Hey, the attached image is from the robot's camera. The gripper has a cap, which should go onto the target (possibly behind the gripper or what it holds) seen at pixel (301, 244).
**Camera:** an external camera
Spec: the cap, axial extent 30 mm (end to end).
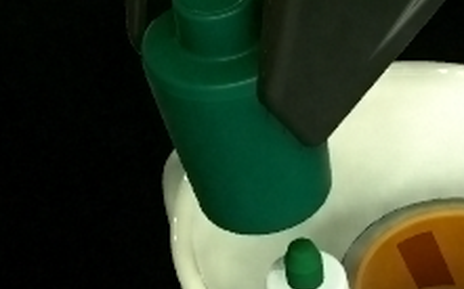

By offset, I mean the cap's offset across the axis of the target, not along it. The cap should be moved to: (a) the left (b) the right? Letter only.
b
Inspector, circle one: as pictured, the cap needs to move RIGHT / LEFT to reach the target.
Right
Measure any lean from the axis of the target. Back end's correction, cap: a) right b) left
a
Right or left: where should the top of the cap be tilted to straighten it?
right
